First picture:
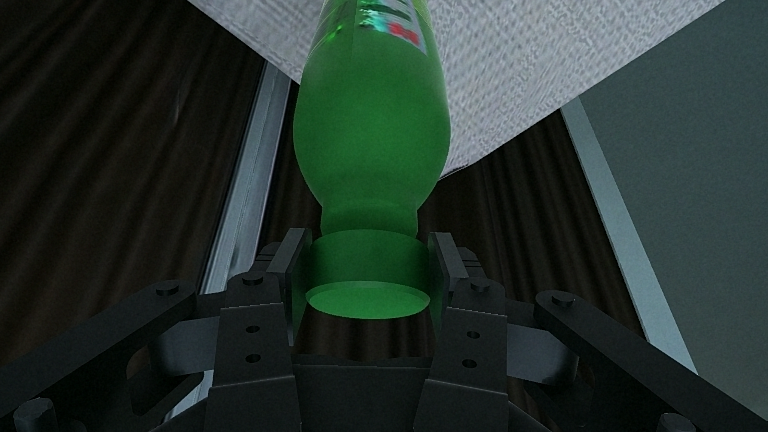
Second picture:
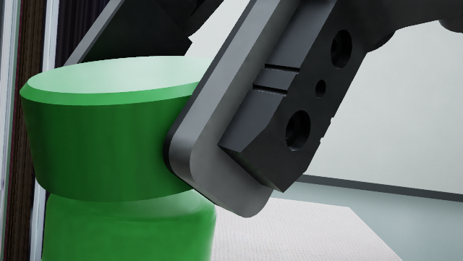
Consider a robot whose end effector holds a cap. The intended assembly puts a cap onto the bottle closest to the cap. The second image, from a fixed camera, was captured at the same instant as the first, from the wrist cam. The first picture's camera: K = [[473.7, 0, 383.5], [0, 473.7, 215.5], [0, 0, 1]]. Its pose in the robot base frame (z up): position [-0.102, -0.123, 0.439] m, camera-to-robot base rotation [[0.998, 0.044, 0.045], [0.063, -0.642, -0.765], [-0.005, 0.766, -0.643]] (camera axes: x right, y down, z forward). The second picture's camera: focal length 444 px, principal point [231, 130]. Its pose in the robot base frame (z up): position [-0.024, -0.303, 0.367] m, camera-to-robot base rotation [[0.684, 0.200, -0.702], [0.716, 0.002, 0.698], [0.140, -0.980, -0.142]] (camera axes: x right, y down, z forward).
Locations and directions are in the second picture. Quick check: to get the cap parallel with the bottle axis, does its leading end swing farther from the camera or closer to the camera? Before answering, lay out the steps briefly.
If it were straight, the cap would be seen about 77° from end-on
It's seen about 70° from end-on
Its back end leans 77 - 70 = 7° closer to the camera, so its leading end points farther from the camera
Answer: closer

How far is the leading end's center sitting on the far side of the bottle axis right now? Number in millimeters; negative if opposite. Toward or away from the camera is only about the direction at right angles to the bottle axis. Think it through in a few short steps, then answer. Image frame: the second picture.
The second picture: leading end at [142, 156], bottle at [136, 193]
The first picture: leading end at [369, 253], bottle at [369, 235]
Let g be the gap along the axis, d the offset away from the second picture's camera, and s the offset to the right in the second picture
s ≈ 0.2 mm
In the second picture it looks 7.5 mm out along the axis: 0.95 g + 0.3 d = 7.5
In the first picture it looks 0.4 mm across the axis (right is positive): -0.82 d + 0.57 s = 0.4
Solving: g = 8.0 mm, d = -0.3 mm
Answer: -0.3

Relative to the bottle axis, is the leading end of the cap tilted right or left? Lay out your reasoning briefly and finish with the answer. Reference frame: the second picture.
Leading end at [142, 156]
10 mm back along its center line: [136, 108]
If it were straight, that would be at [147, 107]
The difference has a component of 10.6 px left
At about 5.16 px/mm, that's 10.6 / 5.16 = 2.1 mm
Its back end leans asin(2.1 / 10) = 12° that way, so its leading end points right
Answer: right

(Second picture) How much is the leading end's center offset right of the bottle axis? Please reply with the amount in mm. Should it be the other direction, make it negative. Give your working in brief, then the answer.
Leading end at [142, 156], bottle at [136, 193]
Gap along the axis ≈ 8.0 mm
Pushed straight on, it lands at [137, 194]
Its miss has a component of 1.2 px right
Scale that way ≈ 4.96 px/mm
Offset = 1.2 / 4.96 = 0.2 mm
Answer: 0.2
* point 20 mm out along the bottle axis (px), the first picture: [367, 284]
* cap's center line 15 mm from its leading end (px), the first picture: [367, 297]
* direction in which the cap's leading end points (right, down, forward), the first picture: [0.02, -0.90, 0.44]
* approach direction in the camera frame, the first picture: [0.00, -0.77, 0.64]
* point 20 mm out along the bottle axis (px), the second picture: [147, 97]
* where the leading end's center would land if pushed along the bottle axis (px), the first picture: [370, 235]

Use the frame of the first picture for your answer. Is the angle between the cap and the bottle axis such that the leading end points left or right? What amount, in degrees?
0 degrees
